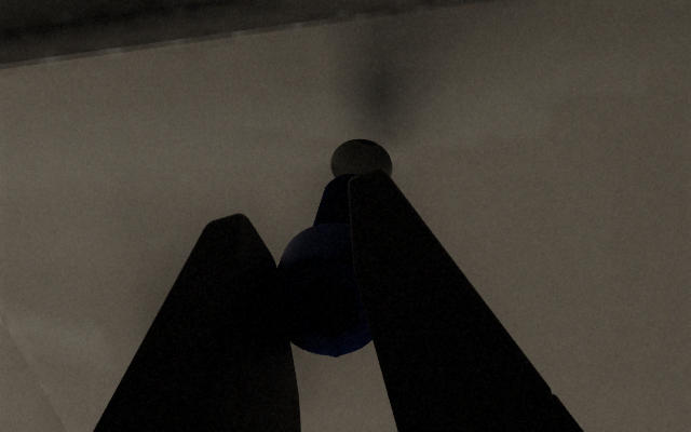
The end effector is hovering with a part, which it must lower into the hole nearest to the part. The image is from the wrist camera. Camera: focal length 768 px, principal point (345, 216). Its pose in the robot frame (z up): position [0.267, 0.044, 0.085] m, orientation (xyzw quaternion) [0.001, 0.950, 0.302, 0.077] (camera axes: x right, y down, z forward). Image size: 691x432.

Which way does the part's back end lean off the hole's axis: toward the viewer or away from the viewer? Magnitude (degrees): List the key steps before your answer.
If it were straight, the part would be seen about 35° from end-on
It's seen about 25° from end-on
Its back end leans 35 - 25 = 10° toward the viewer, so its leading end points away from the viewer
=> Toward, 10°

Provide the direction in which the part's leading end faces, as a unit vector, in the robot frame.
[0.05, 0.17, -0.98]

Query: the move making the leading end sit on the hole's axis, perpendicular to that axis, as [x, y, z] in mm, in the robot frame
[-0.2, 0.2, 0.0]

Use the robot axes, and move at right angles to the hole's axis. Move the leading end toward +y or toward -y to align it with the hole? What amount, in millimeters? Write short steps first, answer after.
Move to the right ≈ 0.2 mm, along [-0.97, 0.24, 0.00]
Move away from the viewer ≈ 0.1 mm, along [0.24, 0.97, 0.00]
y: 0.2 × 0.24 + 0.1 × 0.97 = 0.1 mm
=> +y, 0.1 mm
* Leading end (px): (351, 199)
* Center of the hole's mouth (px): (361, 166)
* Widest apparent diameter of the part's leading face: 59 px
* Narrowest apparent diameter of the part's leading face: 53 px
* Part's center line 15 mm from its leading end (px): (340, 249)
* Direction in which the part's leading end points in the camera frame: [0.10, -0.43, 0.90]
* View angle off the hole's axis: 32°
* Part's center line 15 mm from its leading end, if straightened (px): (334, 267)
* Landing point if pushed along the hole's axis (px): (360, 165)
